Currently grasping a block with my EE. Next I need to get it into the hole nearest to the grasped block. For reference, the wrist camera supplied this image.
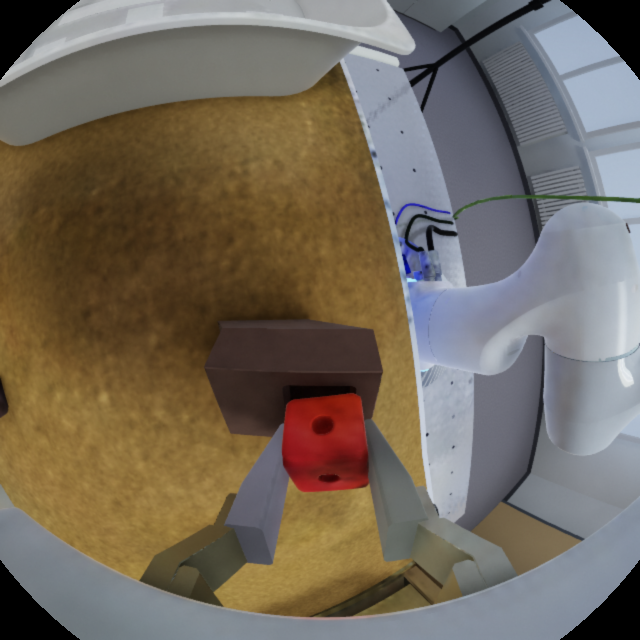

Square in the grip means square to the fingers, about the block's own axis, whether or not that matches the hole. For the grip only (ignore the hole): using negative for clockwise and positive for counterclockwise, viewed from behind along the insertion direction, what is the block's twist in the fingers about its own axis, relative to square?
6°

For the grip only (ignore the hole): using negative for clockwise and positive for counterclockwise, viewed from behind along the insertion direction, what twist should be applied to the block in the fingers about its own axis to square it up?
-6°

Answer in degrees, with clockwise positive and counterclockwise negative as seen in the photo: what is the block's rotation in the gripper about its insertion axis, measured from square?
-6°

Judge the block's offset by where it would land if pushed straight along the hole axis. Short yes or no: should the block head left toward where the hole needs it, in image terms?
Yes

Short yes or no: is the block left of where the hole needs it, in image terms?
No

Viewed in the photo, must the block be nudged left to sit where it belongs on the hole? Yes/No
Yes

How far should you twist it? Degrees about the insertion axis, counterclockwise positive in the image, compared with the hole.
-10

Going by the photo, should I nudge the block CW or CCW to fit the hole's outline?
Nudge it 10° CW.
